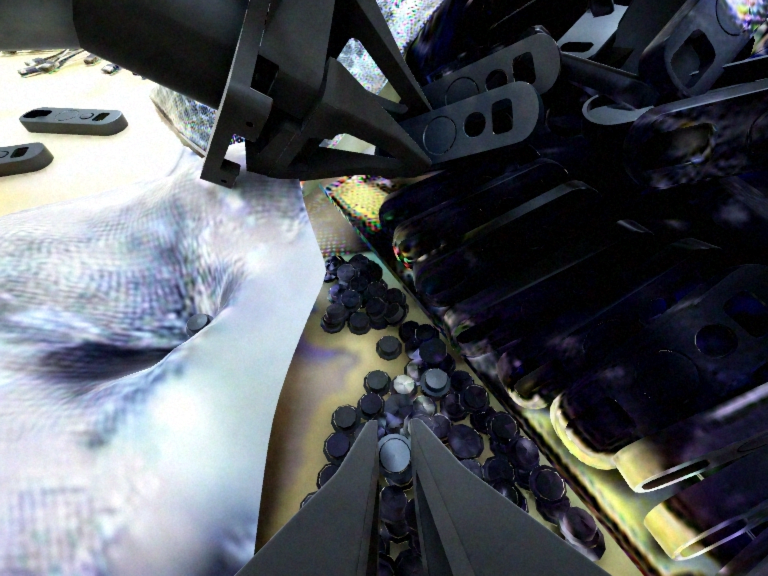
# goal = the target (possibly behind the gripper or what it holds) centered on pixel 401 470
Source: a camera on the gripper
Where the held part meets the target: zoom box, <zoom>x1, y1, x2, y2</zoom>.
<zoom>350, 400, 460, 510</zoom>
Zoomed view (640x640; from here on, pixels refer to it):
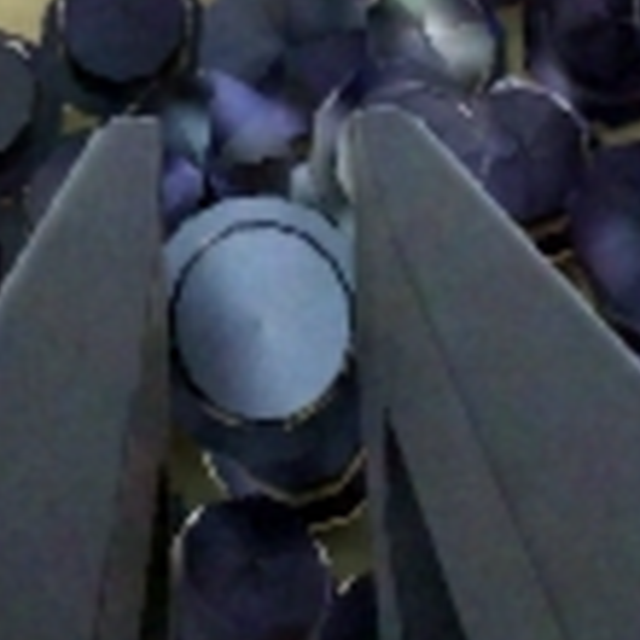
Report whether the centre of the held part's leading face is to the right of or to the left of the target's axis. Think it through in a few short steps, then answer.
Lower end at (259, 327), target at (297, 408)
Gap along the axis ≈ 28.1 mm
Pushed straight on, it lands at (256, 438)
Its miss has a component of 41.4 px to the left
Scale that way ≈ 15.31 px/mm
Offset = 41.4 / 15.31 = 2.7 mm
Answer: Left
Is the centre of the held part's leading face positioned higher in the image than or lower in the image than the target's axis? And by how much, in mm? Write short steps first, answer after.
Lower end at (259, 327), target at (297, 408)
Gap along the axis ≈ 28.1 mm
Pushed straight on, it lands at (256, 438)
Its miss has a component of 29.5 px toward the bottom of the picture
Scale that way ≈ 16.92 px/mm
Offset = 29.5 / 16.92 = 1.7 mm
Answer: 1.7 mm lower
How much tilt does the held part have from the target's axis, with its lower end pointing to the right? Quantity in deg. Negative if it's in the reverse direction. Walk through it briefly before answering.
Lower end at (259, 327)
10 mm back along its center line: (266, 315)
If it were straight, that would be at (260, 277)
The difference has a component of 5.0 px to the right
At about 19.82 px/mm, that's 5.0 / 19.82 = 0.3 mm
Its top leans asin(0.3 / 10) = 2° that way, so its lower end points to the left
Answer: -2
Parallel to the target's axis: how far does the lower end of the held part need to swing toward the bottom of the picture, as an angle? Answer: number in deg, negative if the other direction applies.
10
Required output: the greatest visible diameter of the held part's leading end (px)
267
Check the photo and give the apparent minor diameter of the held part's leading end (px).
237
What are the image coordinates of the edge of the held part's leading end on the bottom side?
(260, 465)
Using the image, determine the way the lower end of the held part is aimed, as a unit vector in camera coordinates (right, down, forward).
[-0.01, 0.48, 0.88]
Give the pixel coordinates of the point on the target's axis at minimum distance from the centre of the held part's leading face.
(307, 293)
